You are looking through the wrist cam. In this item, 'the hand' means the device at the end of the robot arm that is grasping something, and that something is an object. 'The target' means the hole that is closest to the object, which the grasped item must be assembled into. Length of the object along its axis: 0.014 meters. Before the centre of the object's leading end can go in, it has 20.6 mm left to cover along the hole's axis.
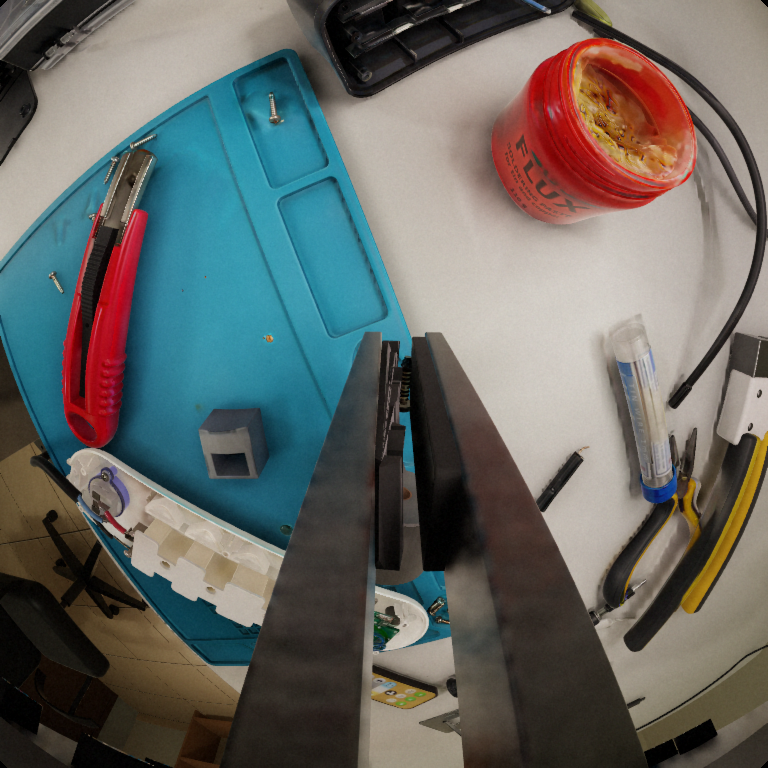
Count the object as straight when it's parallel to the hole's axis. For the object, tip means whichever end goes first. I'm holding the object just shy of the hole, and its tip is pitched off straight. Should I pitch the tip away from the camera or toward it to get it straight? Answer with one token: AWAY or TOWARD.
TOWARD
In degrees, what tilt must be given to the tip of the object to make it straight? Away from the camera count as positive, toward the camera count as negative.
-12.1°
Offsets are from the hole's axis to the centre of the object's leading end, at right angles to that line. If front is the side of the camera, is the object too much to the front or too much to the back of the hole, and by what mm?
Too much to the back, 3.2 mm.
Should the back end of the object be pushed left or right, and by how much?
Right, 3.7°
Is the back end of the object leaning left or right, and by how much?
Left, 3.7°
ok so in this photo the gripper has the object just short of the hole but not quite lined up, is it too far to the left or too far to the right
too far to the left
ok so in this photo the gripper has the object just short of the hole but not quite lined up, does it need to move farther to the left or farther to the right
farther to the right
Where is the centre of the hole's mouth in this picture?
[397, 492]
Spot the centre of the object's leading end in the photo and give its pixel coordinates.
[401, 409]
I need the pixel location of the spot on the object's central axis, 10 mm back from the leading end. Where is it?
[407, 371]
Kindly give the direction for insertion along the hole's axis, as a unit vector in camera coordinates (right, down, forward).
[-0.20, 0.94, 0.27]
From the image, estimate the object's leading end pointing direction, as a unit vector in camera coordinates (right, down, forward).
[-0.11, 0.88, 0.46]
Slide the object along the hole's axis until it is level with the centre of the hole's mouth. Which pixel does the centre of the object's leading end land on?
[384, 482]
